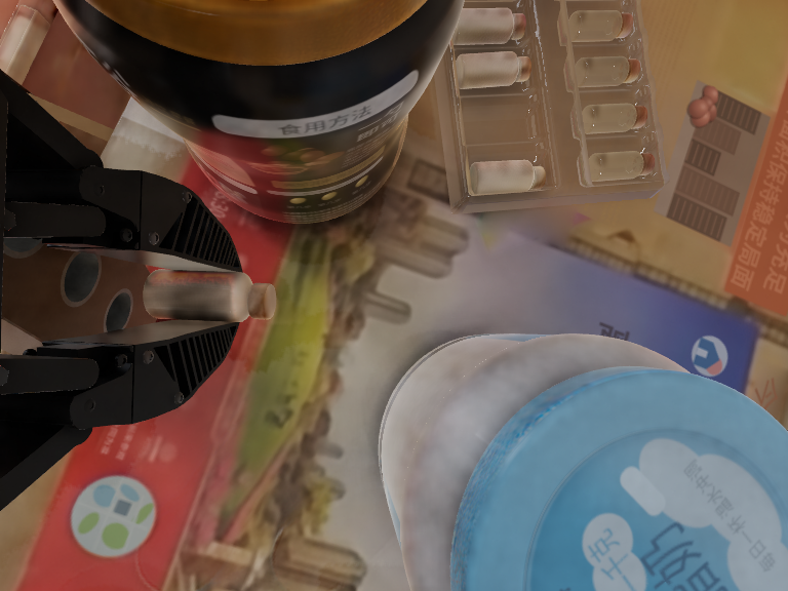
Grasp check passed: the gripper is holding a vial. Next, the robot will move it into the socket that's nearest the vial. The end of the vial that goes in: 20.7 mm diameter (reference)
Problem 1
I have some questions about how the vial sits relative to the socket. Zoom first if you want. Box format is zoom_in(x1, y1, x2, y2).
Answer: zoom_in(0, 160, 340, 500)
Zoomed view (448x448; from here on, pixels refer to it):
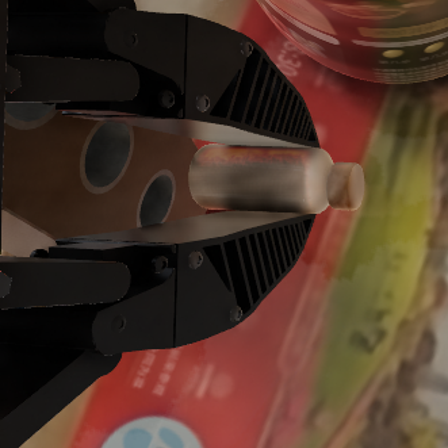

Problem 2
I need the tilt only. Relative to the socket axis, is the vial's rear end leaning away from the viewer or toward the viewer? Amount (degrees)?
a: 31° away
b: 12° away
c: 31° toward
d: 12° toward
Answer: d

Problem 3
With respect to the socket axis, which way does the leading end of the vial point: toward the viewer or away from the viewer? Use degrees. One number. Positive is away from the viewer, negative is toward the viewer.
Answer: 12

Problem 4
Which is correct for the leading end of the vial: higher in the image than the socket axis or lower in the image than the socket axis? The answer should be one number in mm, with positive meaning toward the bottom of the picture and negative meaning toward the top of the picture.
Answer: 0.0

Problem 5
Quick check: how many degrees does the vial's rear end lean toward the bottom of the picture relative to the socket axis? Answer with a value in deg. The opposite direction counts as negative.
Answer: -10

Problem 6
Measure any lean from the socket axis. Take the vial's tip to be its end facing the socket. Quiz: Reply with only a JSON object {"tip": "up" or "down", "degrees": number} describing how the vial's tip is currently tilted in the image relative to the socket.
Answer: {"tip": "down", "degrees": 10}
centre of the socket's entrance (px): [108, 153]
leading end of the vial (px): [206, 176]
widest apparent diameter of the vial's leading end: 65 px
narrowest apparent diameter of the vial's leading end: 39 px
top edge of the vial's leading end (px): [210, 144]
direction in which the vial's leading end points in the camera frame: [-1.00, -0.04, 0.07]
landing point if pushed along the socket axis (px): [109, 153]
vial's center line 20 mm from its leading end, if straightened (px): [270, 191]
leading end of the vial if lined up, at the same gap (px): [206, 176]
